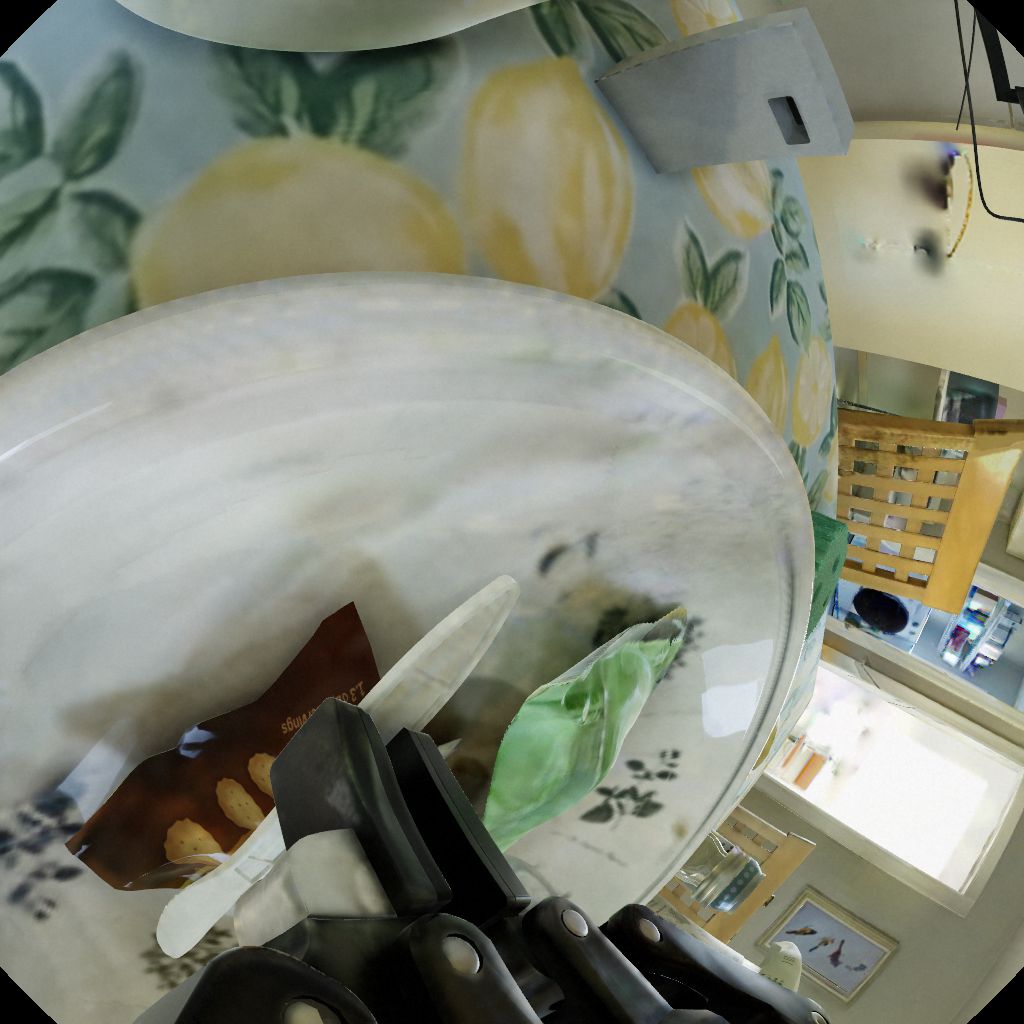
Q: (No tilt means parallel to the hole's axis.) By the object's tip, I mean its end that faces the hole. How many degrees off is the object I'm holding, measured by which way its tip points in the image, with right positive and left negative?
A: 8°

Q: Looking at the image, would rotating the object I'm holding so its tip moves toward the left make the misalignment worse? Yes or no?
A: No
